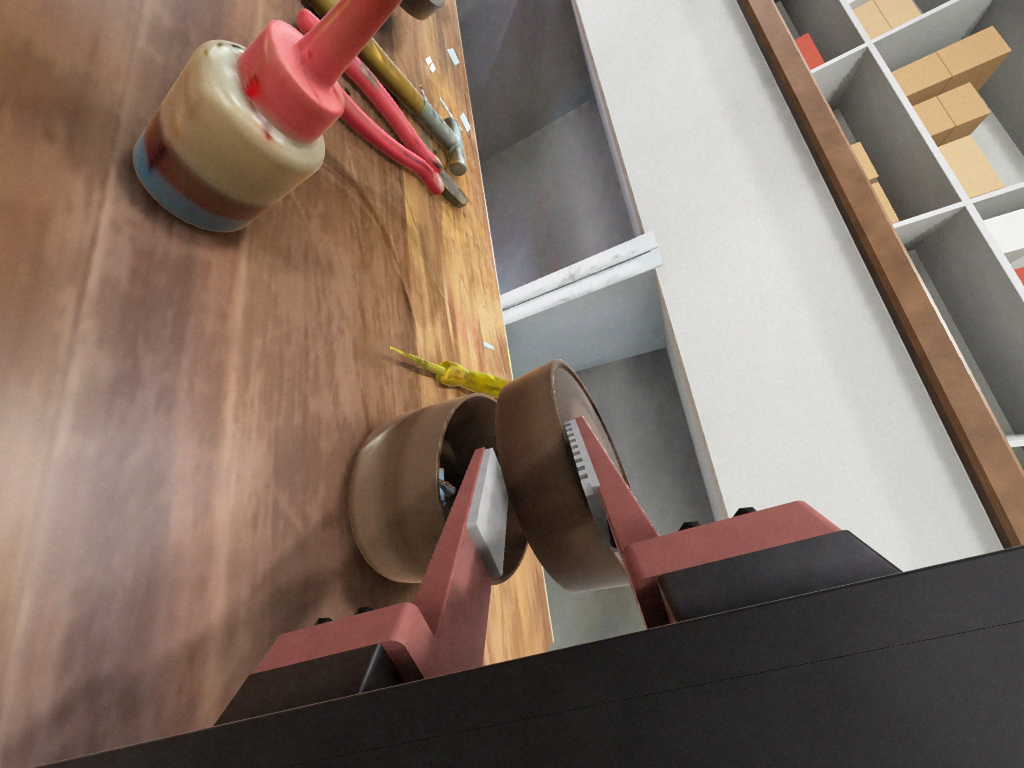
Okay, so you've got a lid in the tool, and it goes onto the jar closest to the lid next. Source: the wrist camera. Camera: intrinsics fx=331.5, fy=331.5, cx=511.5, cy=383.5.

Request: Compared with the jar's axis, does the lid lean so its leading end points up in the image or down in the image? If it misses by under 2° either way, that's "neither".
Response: Down

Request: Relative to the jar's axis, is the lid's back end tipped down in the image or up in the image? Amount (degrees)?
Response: 10° up

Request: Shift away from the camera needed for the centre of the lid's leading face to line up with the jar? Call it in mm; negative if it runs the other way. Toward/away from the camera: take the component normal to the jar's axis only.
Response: 6.1

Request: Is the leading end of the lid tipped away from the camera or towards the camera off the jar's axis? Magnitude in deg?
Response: 0°

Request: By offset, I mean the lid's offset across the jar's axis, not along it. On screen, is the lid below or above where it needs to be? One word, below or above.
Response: below

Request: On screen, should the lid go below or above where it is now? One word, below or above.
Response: above

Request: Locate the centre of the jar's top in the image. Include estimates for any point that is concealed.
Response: [495, 480]

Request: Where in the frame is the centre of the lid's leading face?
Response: [551, 474]

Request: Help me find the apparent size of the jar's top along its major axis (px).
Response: 194

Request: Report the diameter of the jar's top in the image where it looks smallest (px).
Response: 95

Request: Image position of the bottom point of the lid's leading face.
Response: [587, 586]

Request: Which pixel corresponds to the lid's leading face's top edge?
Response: [521, 382]

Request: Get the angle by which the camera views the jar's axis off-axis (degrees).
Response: 60

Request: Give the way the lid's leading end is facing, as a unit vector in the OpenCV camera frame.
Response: [-0.85, 0.40, 0.35]

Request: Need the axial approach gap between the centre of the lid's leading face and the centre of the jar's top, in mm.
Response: 34.3

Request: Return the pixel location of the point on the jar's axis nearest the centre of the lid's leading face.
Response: [555, 471]

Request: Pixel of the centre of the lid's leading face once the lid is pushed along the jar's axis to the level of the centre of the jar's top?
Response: [489, 482]

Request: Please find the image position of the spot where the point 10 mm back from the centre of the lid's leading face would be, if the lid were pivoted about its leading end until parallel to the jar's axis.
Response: [571, 471]
